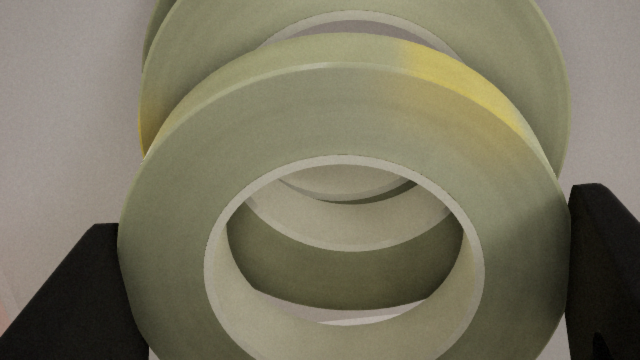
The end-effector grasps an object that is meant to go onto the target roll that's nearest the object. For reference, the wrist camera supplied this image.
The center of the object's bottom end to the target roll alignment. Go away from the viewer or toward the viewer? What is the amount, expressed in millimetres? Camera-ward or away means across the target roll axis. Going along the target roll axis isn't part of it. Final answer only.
toward, 12 mm

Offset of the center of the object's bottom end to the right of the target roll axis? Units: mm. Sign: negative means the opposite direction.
-1

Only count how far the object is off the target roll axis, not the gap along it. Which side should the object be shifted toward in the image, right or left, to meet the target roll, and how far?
Right, 1 mm

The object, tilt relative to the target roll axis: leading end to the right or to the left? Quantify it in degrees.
right, 1°
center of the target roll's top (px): (352, 141)
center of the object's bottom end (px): (344, 232)
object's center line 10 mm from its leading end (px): (343, 278)
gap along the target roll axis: 2 mm
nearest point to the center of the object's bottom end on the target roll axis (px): (352, 147)
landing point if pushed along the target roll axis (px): (344, 224)
